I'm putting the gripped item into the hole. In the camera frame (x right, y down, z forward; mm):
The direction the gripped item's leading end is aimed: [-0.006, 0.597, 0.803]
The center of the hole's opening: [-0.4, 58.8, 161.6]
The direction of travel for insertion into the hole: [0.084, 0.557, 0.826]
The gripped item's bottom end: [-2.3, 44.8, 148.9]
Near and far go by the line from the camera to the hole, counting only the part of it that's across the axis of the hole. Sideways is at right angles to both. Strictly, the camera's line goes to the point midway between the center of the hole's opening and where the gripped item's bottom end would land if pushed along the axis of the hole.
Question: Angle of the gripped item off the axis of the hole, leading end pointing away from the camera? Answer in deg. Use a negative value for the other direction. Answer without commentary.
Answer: -1
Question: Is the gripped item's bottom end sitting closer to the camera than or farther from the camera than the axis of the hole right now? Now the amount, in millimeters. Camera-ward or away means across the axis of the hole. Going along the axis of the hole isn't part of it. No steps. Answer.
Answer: Farther, 4.4 mm
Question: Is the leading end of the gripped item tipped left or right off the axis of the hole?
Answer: Left
